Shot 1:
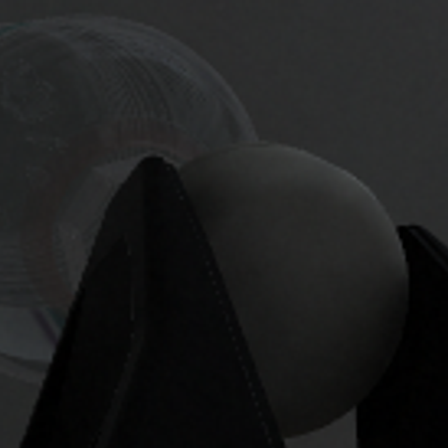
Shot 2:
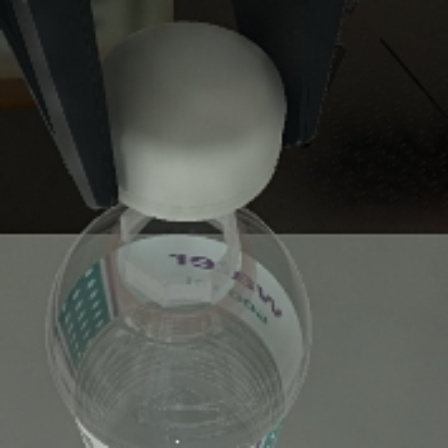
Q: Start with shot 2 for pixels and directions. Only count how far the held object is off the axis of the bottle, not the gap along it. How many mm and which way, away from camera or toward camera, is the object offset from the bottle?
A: 3.4 mm toward the camera.
